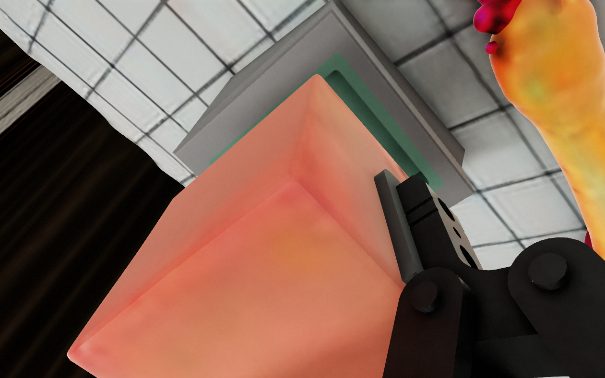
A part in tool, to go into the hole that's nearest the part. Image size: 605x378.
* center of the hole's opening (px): [325, 173]
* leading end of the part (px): [308, 210]
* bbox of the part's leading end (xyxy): [170, 70, 449, 313]
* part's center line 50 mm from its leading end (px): [295, 316]
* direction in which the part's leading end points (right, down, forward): [0.08, -0.49, 0.87]
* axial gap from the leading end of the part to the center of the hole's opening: 54.6 mm
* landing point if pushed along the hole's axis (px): [316, 148]
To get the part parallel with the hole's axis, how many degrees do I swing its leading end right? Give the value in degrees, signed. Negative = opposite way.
0
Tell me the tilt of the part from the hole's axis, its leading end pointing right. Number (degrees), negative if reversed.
0
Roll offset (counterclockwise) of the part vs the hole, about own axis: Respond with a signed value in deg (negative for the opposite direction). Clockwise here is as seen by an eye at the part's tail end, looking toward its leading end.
1
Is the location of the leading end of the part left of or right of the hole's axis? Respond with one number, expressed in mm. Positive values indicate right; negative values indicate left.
-5.6
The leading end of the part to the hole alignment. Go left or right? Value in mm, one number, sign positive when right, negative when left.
5.6
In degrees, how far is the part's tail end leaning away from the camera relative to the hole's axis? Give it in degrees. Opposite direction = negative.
0
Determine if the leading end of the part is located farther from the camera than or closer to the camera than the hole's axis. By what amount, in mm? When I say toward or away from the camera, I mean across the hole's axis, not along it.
closer, 12.6 mm
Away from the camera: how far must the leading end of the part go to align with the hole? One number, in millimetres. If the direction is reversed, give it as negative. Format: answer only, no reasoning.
12.6
